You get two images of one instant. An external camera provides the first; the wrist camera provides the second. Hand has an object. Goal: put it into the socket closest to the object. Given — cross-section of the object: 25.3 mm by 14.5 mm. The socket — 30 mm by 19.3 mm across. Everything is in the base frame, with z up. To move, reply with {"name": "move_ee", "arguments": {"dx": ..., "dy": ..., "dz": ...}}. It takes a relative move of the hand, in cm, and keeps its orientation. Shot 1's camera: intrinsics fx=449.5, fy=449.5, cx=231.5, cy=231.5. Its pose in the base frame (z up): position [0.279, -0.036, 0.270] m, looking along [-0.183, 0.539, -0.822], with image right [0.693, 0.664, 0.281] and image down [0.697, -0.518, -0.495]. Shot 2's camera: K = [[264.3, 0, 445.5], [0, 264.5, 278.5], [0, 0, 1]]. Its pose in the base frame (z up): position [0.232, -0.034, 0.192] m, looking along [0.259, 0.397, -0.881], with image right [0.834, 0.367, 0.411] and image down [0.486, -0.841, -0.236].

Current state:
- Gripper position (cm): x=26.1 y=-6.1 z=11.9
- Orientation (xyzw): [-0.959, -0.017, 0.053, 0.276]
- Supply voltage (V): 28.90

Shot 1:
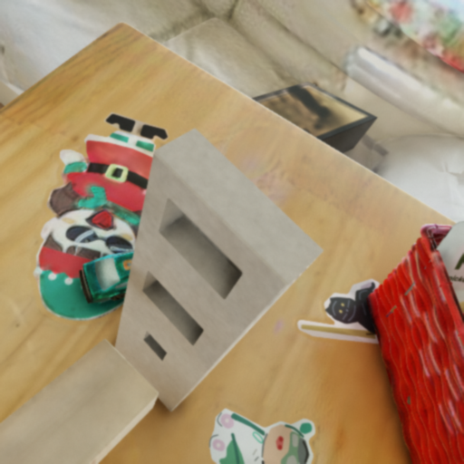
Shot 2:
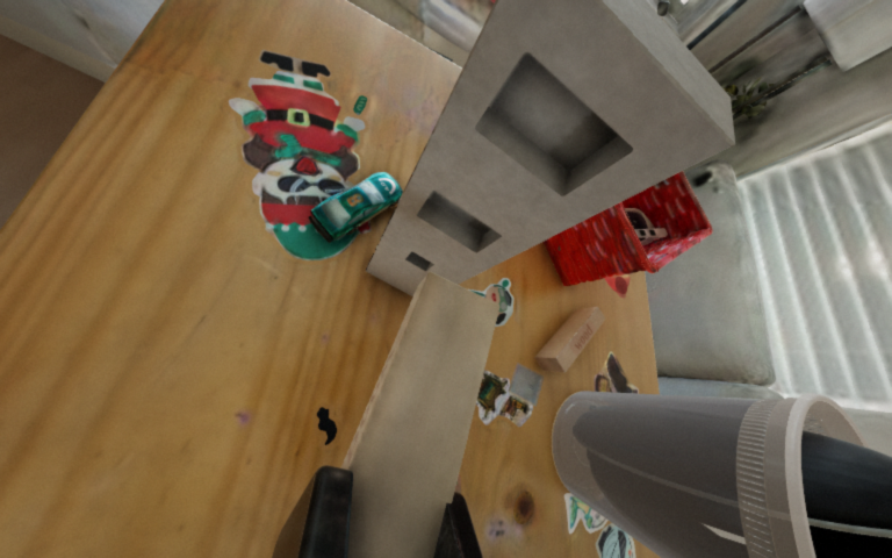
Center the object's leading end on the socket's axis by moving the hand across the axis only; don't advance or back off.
{"name": "move_ee", "arguments": {"dx": -0.8, "dy": 0.0, "dz": -0.6}}

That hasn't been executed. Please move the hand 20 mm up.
{"name": "move_ee", "arguments": {"dx": 0.0, "dy": 0.0, "dz": 2.0}}
